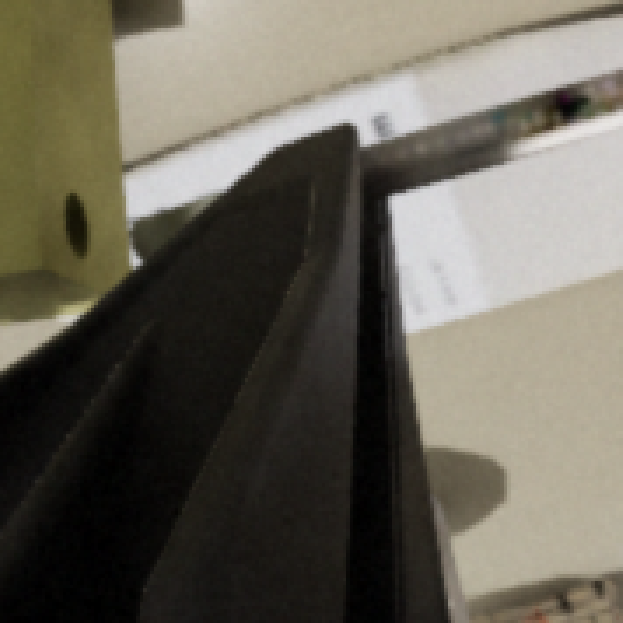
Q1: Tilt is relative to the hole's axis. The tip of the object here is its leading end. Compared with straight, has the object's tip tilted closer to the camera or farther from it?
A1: Farther from the camera.
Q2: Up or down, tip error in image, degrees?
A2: Down 7°
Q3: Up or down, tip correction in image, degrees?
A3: Up 7°
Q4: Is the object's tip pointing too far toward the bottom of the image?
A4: Yes
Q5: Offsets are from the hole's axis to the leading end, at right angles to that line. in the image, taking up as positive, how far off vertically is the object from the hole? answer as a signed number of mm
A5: -4 mm
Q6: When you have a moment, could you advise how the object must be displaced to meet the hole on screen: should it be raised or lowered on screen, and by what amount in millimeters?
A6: Raised, 4 mm
